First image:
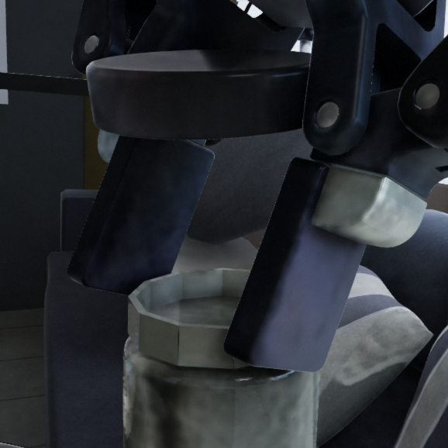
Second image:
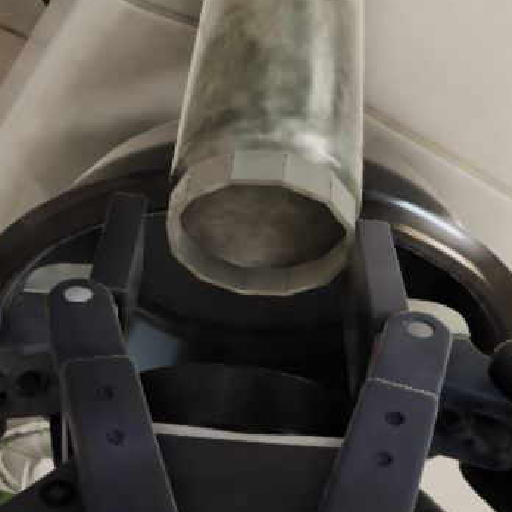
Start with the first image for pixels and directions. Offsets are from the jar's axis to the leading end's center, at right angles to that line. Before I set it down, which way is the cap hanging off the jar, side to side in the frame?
Left
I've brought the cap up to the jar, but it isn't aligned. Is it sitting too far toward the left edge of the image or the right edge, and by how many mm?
The left edge, 3.2 mm
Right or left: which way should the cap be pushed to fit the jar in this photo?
It should be pushed to the right.
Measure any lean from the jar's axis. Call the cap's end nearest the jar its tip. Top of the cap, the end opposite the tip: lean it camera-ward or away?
Away
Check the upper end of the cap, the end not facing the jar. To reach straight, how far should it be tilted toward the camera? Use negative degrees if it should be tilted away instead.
-6°
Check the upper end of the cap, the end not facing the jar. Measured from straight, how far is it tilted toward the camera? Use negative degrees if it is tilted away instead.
6°
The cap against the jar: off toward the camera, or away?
toward the camera
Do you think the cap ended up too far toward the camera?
Yes
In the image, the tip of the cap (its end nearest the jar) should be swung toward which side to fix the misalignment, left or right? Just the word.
left
